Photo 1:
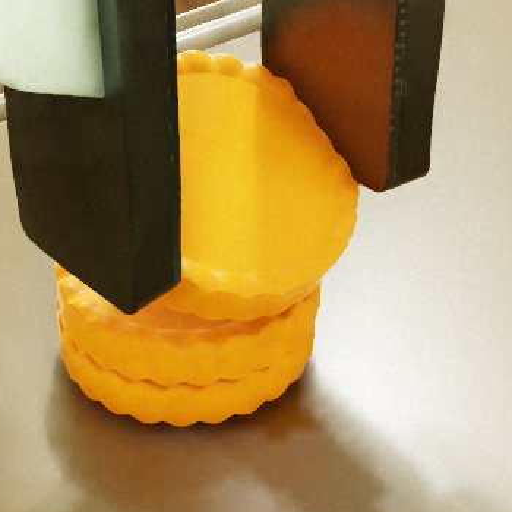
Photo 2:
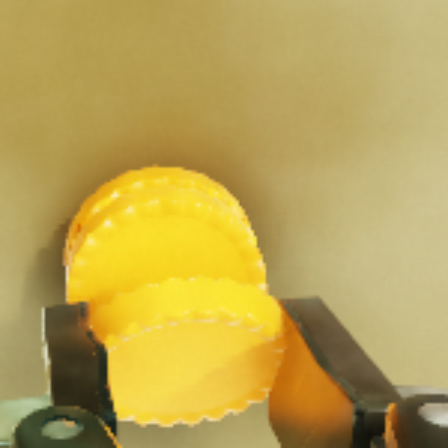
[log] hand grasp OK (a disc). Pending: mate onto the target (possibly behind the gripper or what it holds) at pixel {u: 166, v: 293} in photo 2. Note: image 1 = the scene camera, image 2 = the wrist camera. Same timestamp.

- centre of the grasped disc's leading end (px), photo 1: (208, 195)
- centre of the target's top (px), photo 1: (188, 252)
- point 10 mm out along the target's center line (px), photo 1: (184, 184)
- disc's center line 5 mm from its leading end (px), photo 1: (222, 172)
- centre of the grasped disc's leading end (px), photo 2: (179, 337)
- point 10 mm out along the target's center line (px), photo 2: (173, 321)
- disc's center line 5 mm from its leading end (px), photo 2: (184, 364)
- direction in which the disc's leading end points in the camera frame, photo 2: [-0.04, -0.79, 0.61]
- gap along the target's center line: 10 mm
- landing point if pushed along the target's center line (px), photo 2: (173, 310)
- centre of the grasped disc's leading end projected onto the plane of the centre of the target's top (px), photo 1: (211, 260)
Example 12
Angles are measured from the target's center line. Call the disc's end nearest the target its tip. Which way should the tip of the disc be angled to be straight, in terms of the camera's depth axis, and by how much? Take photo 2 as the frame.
Away from the camera, 29°
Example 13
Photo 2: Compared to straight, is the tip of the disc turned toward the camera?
Yes
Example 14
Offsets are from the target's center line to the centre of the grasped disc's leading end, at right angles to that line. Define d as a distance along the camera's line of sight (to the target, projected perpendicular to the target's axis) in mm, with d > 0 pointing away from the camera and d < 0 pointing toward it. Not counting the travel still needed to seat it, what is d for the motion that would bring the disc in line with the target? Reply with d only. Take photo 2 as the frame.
-3
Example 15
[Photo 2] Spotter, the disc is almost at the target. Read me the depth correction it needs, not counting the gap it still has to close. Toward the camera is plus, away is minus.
+3 mm
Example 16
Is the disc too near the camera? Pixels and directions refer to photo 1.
Yes
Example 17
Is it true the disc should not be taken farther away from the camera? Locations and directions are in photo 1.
No
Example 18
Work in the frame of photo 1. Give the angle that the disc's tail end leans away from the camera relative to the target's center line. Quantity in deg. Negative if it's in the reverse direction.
-23
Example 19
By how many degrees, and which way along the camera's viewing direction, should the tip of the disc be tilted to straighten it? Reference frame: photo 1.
23° toward the camera
